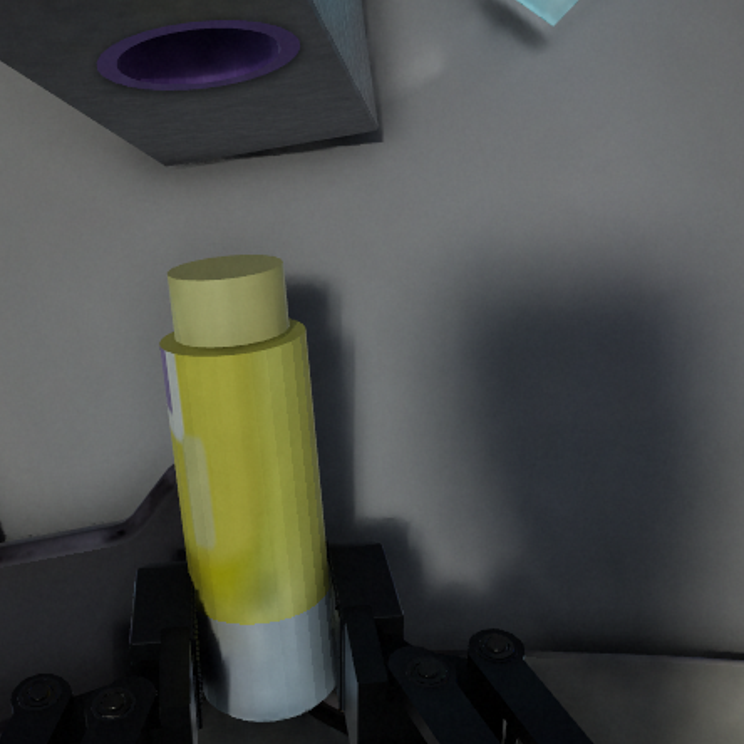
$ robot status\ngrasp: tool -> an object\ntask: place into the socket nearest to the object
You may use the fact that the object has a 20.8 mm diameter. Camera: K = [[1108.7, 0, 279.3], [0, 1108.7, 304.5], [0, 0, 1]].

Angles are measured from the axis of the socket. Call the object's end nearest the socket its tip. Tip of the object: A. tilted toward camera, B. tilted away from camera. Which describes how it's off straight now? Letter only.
A
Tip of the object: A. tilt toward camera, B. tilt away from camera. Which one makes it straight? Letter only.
B
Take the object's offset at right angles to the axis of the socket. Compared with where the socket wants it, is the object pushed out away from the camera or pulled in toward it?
Pushed out
